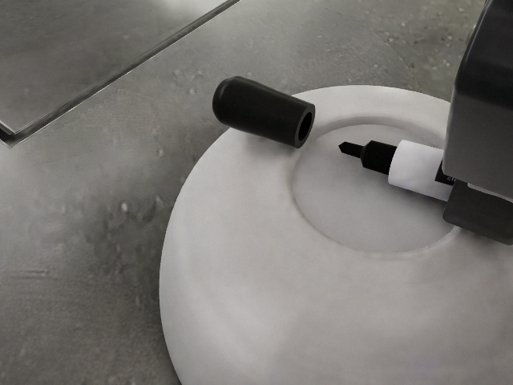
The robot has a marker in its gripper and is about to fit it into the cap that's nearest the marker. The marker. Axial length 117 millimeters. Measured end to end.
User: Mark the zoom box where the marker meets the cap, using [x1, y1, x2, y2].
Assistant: [270, 60, 420, 210]
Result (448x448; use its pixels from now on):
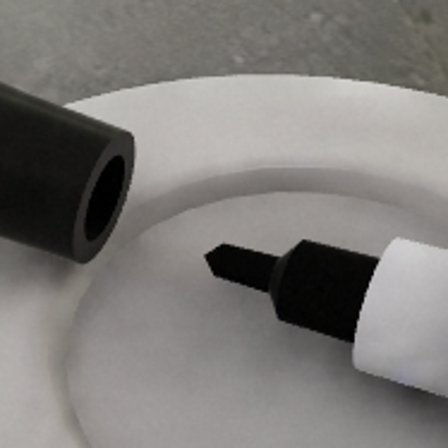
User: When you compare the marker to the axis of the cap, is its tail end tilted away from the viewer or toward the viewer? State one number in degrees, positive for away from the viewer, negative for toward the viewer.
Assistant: -5
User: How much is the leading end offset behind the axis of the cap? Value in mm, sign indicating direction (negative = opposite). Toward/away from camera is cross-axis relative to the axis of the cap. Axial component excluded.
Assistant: 3.7
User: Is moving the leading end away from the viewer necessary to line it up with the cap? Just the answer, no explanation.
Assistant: No
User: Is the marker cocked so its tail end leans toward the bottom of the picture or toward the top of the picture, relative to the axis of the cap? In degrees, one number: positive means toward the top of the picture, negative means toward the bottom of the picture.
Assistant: 4
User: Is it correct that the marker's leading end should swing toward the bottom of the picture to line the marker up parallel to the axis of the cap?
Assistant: No
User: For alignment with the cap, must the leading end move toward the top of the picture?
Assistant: Yes
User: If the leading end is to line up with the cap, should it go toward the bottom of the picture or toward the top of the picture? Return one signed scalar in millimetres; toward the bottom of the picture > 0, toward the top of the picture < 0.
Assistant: -2.4
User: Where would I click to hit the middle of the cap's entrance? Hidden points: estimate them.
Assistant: (104, 198)
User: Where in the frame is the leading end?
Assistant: (203, 255)
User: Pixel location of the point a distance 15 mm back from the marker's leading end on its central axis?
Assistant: (326, 289)
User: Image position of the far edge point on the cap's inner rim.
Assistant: (117, 203)
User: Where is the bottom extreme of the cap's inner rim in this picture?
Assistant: (89, 241)
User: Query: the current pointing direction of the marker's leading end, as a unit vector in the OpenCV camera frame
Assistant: [-0.85, -0.30, 0.43]
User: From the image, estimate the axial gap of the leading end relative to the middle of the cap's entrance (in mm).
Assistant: 12.5
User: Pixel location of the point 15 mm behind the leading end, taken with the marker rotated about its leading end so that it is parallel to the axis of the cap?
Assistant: (325, 299)
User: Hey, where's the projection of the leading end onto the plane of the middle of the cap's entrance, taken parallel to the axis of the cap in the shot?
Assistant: (106, 220)
